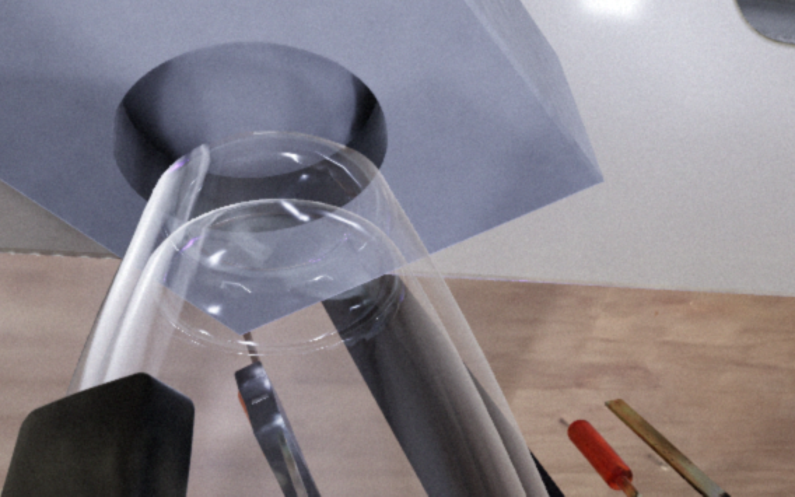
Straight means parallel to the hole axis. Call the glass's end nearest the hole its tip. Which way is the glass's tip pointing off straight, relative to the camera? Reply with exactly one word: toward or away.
away

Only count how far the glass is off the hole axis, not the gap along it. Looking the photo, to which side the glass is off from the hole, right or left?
Right

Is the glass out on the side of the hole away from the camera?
Yes

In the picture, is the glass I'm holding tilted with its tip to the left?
Yes

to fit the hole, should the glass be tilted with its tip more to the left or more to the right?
right

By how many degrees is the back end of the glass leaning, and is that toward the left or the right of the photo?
2°, toward the right.
